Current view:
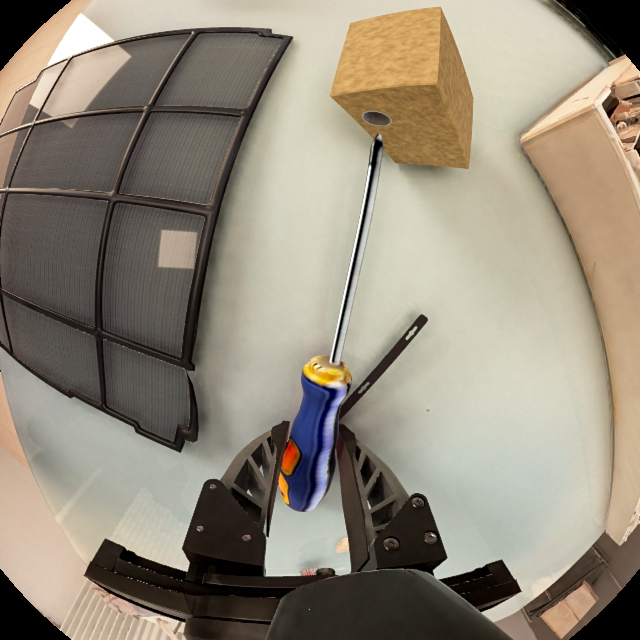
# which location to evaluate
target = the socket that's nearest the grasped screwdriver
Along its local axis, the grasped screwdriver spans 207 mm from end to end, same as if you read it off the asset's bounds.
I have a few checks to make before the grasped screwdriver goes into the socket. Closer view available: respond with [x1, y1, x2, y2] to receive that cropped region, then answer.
[330, 100, 430, 200]
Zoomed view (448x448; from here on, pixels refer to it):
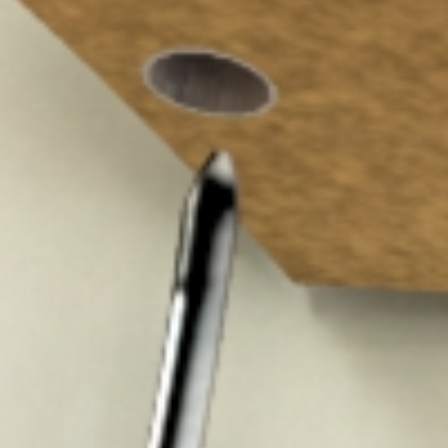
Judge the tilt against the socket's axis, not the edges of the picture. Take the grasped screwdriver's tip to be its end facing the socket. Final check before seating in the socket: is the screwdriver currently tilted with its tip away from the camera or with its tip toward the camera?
It is tilted with its tip 8° toward the camera.
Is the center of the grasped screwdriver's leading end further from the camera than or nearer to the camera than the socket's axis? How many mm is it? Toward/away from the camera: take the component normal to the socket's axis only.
nearer, 0.3 mm
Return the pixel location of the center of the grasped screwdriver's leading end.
(221, 152)
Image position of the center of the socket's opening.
(209, 84)
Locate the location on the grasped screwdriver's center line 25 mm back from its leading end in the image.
(173, 418)
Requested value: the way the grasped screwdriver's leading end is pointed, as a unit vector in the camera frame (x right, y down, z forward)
[0.17, -0.93, -0.33]
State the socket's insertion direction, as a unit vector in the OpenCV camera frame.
[0.20, -0.96, -0.20]
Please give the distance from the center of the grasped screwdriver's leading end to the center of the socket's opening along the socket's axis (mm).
7.2 mm
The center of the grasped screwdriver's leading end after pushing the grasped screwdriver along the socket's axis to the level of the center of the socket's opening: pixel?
(233, 87)
